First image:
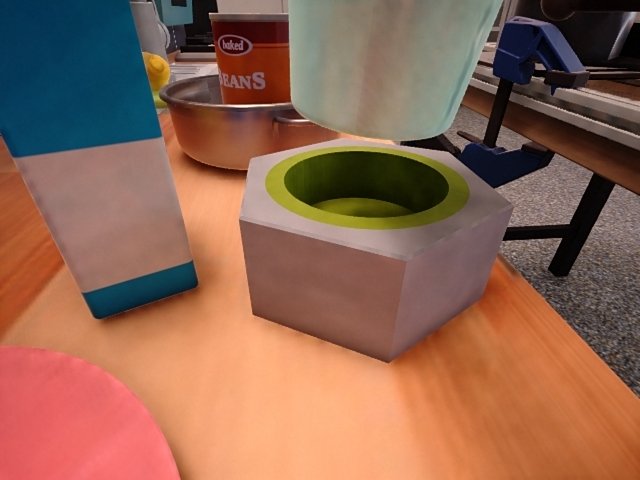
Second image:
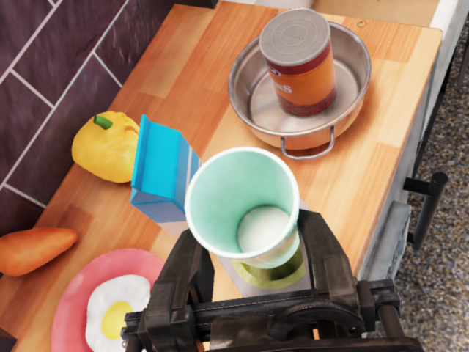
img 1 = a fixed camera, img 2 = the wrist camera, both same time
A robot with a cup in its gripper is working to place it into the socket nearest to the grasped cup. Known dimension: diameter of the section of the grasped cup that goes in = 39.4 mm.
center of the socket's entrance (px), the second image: (271, 244)
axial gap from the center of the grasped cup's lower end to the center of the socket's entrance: 16 mm
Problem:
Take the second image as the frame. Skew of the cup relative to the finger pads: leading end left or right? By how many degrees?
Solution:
3.0° right
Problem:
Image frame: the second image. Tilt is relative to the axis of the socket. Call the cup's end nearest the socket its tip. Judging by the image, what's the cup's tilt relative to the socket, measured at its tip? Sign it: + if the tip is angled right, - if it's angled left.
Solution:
-2.8°
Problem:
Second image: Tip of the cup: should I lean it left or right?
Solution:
Right.
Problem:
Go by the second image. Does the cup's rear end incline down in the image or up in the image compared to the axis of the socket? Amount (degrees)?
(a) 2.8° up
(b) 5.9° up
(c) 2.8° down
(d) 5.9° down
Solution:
d
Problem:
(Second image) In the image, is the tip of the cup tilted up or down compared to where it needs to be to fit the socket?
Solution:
up
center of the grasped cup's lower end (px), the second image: (266, 234)
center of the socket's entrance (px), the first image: (364, 177)
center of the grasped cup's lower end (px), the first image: (369, 113)
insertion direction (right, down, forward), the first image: [0.00, 0.83, 0.55]
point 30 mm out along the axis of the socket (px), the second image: (259, 227)
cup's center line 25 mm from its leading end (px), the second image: (258, 223)
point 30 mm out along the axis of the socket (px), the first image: (375, 45)
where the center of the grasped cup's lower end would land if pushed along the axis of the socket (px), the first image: (364, 176)
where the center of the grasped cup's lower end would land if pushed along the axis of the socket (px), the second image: (272, 243)
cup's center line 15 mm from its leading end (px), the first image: (382, 41)
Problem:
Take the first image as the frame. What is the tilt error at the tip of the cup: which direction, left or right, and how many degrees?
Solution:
Left, 6.0°
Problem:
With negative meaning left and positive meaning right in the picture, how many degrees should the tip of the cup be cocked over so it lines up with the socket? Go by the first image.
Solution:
6.0°
